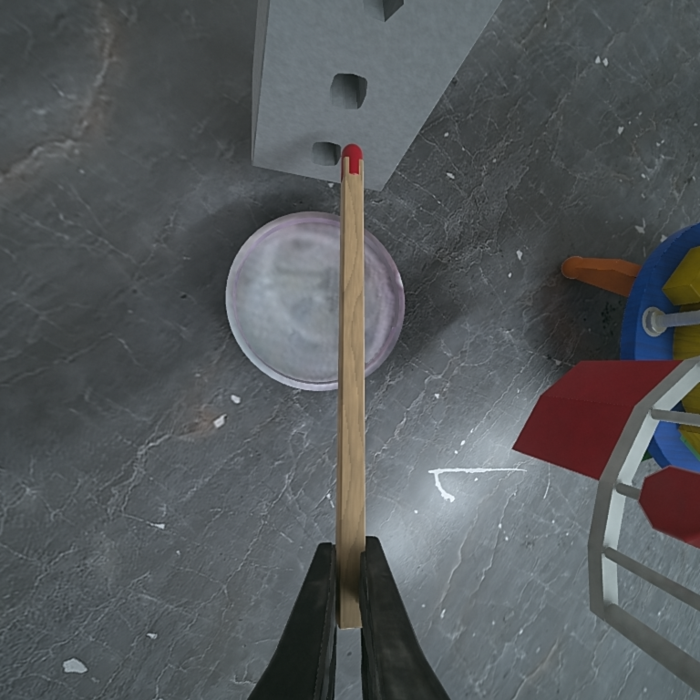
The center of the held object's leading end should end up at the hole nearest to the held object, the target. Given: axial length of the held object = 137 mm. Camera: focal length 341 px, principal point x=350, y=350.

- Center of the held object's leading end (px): x=352, y=147
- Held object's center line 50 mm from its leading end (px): x=351, y=283
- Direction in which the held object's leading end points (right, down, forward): [0.01, -0.97, 0.26]
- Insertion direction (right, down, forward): [-0.06, -0.97, 0.23]
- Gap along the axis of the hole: 18.1 mm
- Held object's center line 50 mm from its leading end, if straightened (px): x=361, y=284
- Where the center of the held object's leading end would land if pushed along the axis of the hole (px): x=349, y=103
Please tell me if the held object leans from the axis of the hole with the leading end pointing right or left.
Right
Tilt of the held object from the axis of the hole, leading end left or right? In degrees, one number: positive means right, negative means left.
4
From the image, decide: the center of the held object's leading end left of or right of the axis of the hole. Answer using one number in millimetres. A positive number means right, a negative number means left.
0.0
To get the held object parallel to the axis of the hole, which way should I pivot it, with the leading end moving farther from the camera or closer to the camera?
Closer
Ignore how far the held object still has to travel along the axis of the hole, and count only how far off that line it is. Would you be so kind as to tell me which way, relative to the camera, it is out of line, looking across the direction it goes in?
Away from the camera
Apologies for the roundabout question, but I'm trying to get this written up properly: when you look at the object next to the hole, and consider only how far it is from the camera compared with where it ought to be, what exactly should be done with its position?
Move it closer to the camera
